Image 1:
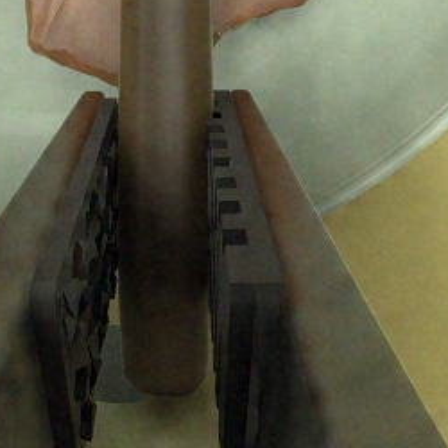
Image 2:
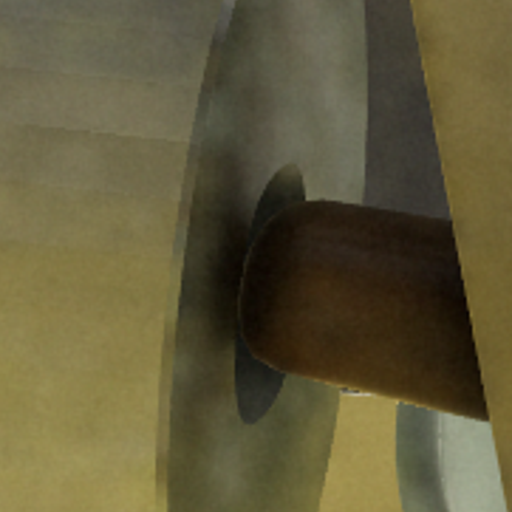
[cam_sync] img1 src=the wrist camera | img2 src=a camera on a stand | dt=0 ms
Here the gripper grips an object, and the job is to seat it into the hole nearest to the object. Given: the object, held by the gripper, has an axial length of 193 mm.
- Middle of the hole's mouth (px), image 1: [114, 360]
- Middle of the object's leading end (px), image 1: [165, 382]
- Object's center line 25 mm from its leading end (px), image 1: [165, 222]
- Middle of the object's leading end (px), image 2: [249, 276]
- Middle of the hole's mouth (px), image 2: [270, 293]
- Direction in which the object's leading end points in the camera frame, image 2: [-0.96, -0.19, 0.19]
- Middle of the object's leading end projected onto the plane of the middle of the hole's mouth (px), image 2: [240, 275]
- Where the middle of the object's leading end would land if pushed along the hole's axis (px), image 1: [165, 385]
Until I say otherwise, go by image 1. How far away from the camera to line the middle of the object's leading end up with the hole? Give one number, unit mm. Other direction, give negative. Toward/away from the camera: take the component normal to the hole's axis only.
5.3
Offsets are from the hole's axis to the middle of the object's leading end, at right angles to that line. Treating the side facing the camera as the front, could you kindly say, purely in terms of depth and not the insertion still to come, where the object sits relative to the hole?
In front of it
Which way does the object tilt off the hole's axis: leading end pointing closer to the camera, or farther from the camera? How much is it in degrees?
5.2° closer
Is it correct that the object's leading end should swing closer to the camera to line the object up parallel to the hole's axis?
No
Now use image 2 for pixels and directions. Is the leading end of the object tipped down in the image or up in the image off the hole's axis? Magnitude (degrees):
4.4° up
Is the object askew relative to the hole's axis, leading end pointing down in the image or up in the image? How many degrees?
4.4° up
